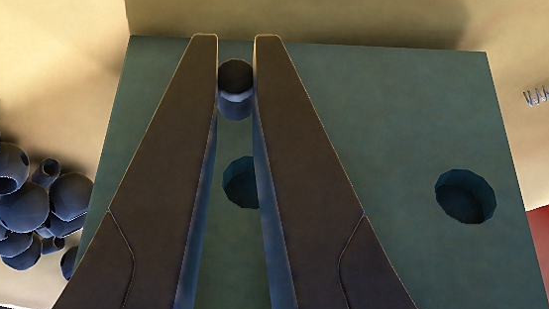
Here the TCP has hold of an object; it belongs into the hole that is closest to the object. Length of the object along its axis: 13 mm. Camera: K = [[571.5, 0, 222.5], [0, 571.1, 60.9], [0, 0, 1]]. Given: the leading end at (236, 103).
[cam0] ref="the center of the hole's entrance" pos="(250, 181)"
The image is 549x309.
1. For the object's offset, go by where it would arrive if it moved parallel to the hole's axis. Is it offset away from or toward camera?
Away
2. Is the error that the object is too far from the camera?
Yes
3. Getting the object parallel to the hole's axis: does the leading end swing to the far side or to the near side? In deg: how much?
12° to the near side
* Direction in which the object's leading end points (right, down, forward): [0.04, 0.44, 0.90]
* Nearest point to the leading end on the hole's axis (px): (252, 126)
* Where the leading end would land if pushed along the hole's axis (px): (237, 159)
